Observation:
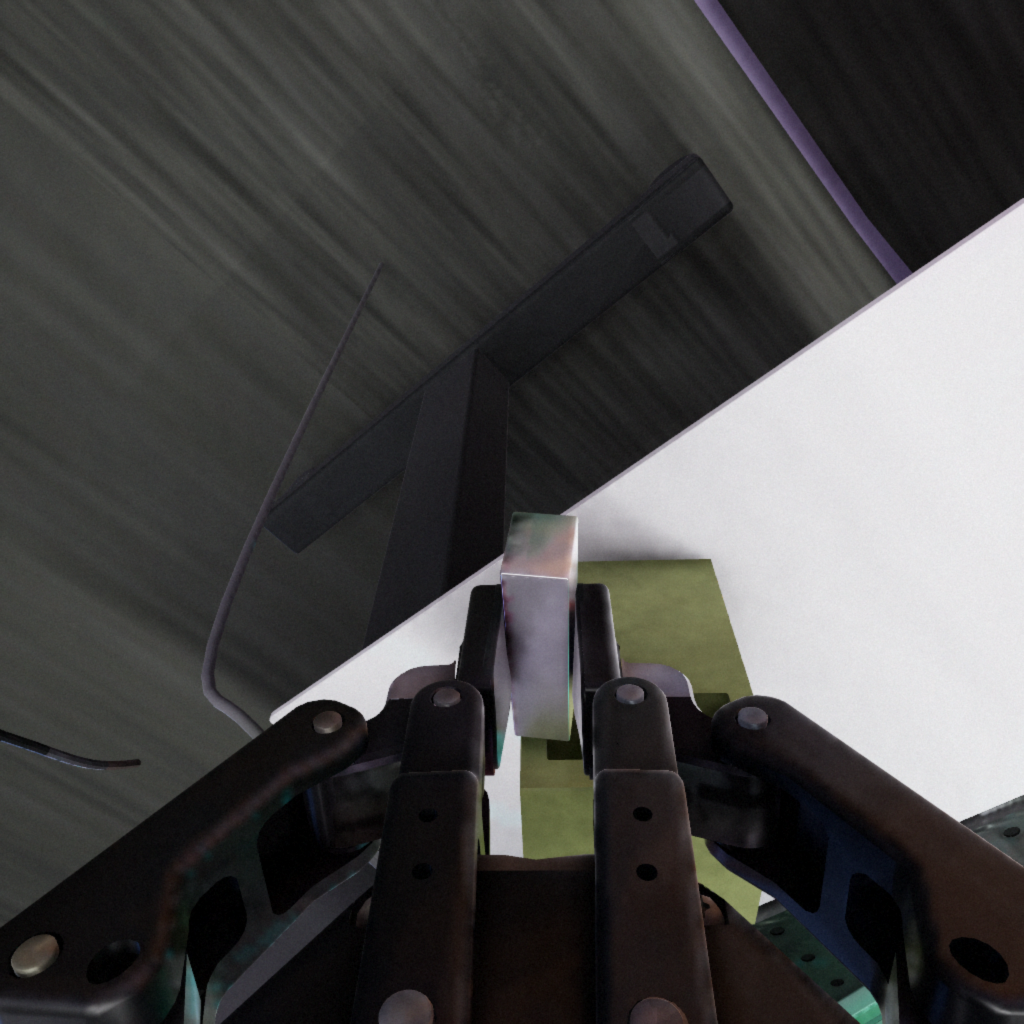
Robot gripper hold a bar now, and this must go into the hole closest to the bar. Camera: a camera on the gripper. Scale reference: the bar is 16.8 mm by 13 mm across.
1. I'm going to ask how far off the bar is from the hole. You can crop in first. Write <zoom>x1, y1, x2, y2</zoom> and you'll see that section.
<zoom>340, 470, 740, 870</zoom>
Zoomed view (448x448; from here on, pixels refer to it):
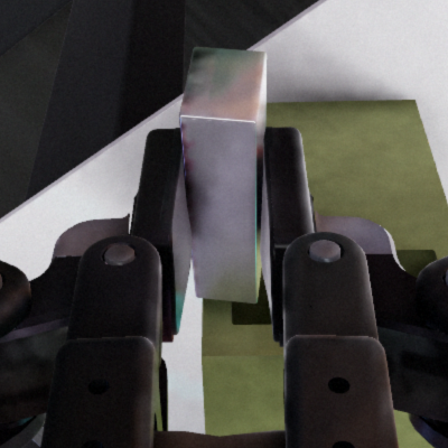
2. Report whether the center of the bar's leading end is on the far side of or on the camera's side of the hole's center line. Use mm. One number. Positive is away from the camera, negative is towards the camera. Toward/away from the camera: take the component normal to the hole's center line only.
1
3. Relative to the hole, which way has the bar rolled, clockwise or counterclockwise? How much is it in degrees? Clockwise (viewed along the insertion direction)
clockwise, 8°
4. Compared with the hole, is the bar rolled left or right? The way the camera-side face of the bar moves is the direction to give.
left
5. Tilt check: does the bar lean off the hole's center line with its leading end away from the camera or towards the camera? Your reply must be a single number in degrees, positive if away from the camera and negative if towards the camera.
13
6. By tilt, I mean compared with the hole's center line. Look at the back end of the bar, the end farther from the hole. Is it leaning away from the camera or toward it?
Toward it
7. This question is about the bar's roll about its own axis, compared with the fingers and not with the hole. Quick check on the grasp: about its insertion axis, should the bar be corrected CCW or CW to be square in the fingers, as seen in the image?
CCW
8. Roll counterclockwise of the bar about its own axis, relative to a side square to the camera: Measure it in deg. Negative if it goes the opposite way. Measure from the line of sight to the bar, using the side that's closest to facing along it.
-9
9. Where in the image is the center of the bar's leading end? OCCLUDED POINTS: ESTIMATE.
(231, 267)
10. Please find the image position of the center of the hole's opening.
(269, 286)
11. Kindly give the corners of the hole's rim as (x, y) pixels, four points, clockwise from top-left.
(229, 252), (305, 251), (313, 323), (231, 324)
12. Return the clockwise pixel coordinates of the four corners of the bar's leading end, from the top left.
(206, 230), (265, 237), (257, 305), (195, 298)
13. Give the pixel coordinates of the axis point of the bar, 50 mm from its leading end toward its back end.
(224, 114)
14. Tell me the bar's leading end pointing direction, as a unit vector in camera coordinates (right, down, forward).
[0.05, 0.70, 0.71]
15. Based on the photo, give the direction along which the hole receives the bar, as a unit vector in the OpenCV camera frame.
[0.04, 0.84, 0.54]
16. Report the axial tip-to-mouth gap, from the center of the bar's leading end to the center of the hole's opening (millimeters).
5 mm
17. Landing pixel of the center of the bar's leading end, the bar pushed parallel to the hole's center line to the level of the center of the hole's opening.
(231, 284)
